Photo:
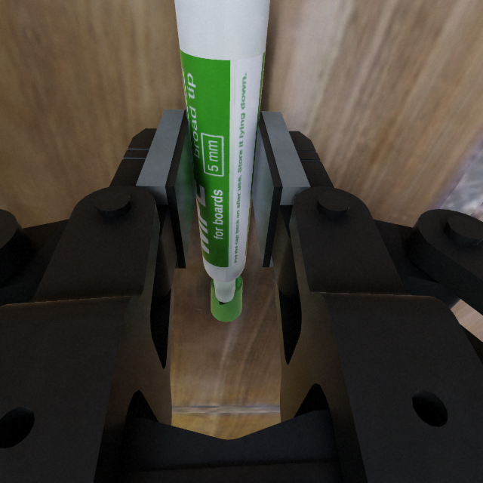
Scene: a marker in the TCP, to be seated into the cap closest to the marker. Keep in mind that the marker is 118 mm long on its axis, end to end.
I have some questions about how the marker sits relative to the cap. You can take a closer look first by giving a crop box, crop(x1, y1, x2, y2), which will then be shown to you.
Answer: crop(140, 250, 300, 410)
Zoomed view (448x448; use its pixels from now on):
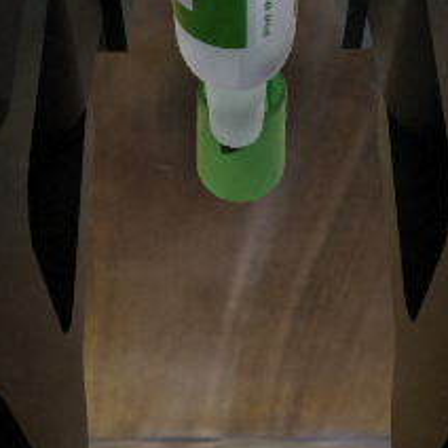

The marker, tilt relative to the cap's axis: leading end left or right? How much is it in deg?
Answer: 0.5 degrees right

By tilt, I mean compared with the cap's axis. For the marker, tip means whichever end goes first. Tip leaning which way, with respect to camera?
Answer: Away from the camera.

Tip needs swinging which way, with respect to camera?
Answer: Toward the camera.

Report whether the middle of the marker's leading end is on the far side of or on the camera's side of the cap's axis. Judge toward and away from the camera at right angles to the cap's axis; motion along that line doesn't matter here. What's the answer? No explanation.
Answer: Camera's side

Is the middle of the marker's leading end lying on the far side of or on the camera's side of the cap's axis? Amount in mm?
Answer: 15 mm to the camera's side

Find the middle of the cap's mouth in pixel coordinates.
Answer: (242, 87)

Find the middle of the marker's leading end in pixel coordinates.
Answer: (231, 150)

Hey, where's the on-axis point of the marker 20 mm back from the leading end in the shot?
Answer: (229, 76)

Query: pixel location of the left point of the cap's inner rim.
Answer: (203, 87)

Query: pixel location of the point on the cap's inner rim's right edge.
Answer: (280, 87)

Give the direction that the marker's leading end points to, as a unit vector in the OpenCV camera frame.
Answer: [-0.04, 0.69, 0.72]

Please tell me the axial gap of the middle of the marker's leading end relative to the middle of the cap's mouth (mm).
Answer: 2

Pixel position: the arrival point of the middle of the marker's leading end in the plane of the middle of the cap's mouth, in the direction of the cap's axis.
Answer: (231, 157)
